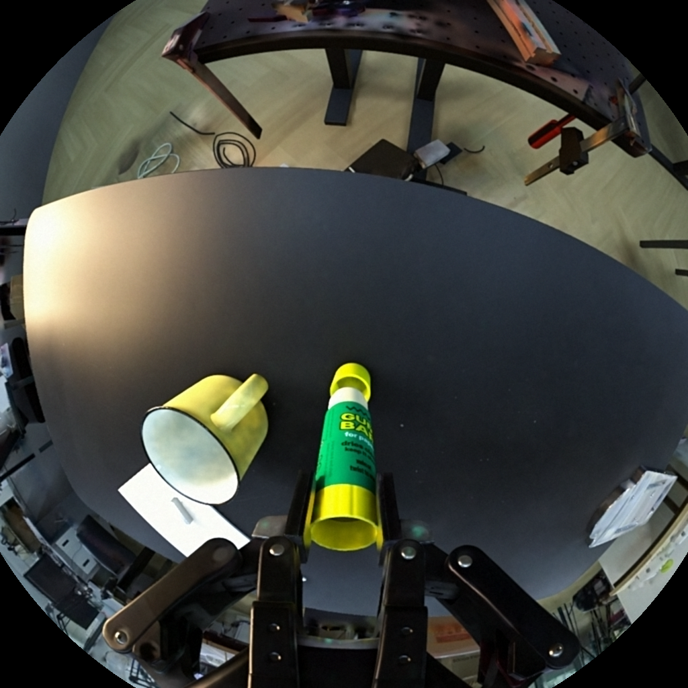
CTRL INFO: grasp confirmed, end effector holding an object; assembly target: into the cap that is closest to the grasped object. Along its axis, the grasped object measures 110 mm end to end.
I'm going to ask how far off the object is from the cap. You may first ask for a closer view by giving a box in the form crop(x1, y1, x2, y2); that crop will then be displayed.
crop(260, 320, 420, 480)
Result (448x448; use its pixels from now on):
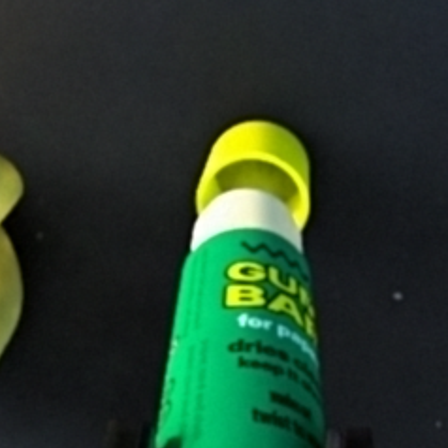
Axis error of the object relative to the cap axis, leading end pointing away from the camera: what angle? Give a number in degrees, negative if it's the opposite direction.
-4
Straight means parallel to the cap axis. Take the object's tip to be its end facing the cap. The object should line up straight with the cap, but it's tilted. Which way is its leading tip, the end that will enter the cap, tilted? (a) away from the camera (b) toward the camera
b
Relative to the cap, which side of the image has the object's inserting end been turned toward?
Left
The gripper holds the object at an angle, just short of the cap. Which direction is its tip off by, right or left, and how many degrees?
Left, 4 degrees
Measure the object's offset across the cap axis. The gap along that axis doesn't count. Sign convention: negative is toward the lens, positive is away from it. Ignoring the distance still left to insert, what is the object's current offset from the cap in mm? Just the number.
1.6
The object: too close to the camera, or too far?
Too far
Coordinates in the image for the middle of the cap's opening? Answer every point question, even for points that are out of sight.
(252, 205)
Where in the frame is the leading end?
(247, 230)
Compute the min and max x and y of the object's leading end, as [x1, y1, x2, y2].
[200, 188, 295, 269]
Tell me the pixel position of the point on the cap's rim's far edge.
(244, 248)
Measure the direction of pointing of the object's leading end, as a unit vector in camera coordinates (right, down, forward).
[0.03, -0.32, 0.95]
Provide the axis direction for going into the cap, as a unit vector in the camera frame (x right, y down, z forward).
[0.10, -0.25, 0.96]
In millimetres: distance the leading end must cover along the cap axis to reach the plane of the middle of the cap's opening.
12.5 mm
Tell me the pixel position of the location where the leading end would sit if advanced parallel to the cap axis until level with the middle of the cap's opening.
(251, 210)
